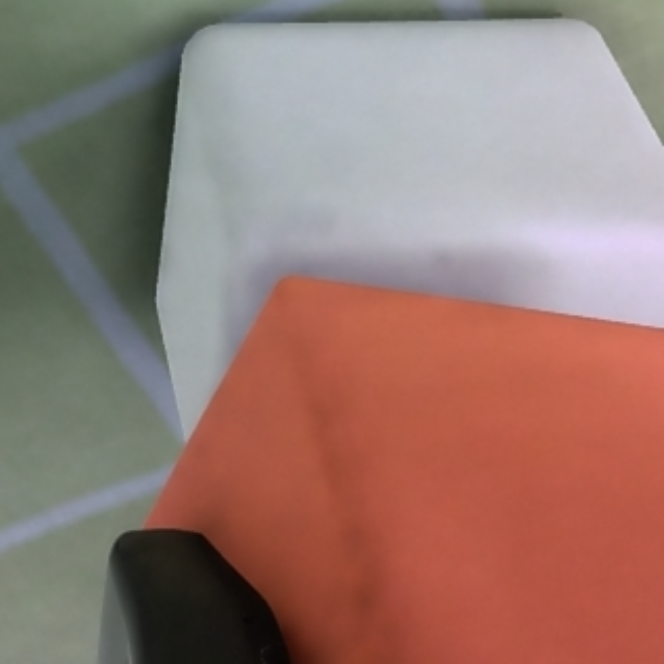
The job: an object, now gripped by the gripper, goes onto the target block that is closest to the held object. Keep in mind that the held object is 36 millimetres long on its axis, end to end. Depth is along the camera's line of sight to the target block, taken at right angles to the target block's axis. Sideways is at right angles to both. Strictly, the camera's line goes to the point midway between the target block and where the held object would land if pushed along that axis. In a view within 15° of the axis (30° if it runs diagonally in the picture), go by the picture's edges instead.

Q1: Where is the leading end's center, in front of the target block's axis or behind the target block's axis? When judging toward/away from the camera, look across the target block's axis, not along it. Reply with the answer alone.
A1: In front
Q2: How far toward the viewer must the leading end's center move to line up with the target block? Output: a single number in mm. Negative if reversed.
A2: -8.1
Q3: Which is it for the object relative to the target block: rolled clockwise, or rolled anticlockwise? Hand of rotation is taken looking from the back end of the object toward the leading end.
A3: Clockwise
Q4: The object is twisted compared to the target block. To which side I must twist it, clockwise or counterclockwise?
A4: Counterclockwise
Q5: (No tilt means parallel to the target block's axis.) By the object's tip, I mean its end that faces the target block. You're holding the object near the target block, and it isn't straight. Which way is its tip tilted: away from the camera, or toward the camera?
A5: toward
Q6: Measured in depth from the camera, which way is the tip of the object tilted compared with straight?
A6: Toward the camera
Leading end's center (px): (427, 476)
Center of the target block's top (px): (446, 399)
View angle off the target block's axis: 49 degrees
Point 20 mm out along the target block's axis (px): (527, 625)
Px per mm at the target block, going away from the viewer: 9.1
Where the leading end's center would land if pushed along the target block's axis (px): (382, 339)
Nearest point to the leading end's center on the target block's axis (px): (496, 537)
